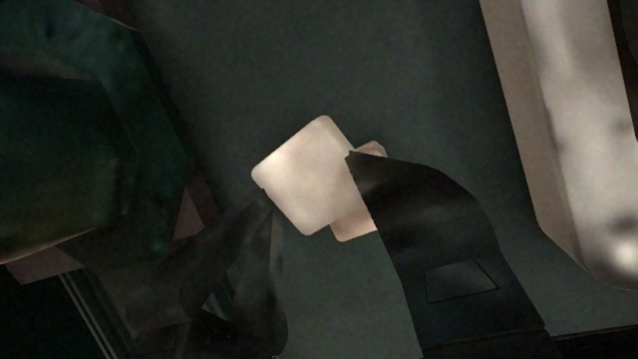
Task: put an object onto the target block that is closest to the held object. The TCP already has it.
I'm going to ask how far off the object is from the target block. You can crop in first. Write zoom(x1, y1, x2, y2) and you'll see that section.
zoom(170, 10, 450, 290)
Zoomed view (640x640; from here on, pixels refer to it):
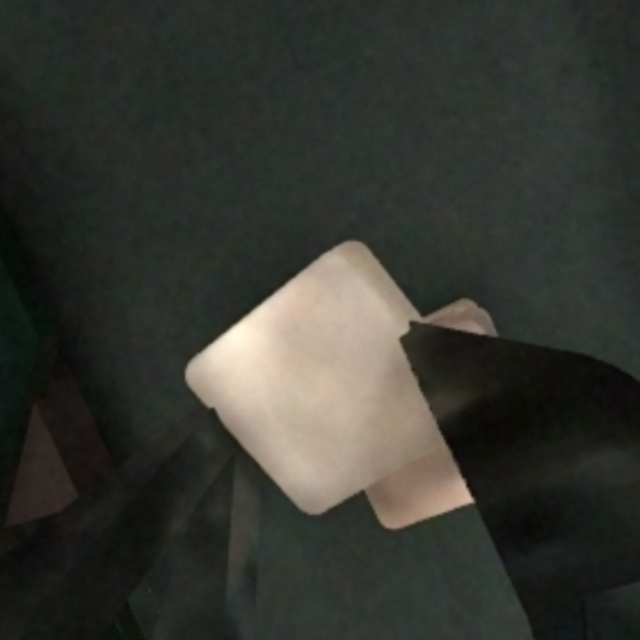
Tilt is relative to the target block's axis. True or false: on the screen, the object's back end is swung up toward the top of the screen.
False
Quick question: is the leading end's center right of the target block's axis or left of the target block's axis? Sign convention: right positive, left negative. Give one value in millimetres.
-17.9
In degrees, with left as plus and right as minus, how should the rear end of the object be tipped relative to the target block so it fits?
+7°
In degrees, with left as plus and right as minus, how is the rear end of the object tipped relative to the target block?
-7°
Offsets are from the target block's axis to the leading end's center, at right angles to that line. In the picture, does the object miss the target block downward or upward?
It misses upward in the picture.
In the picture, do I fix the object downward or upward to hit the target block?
Fix it downward in the picture.
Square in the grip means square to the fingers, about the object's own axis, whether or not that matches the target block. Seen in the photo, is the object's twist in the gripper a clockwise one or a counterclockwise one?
It's a counterclockwise twist.
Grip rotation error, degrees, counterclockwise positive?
+16°
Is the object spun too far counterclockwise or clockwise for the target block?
Counterclockwise
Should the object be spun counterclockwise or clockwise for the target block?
Clockwise
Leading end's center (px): (341, 365)
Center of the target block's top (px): (427, 432)
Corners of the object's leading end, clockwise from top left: (215, 346), (354, 229), (475, 385), (331, 482)
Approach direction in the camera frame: [0.28, -0.26, 0.92]
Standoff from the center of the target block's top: 7.2 mm
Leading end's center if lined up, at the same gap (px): (421, 443)
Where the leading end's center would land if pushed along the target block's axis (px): (350, 358)
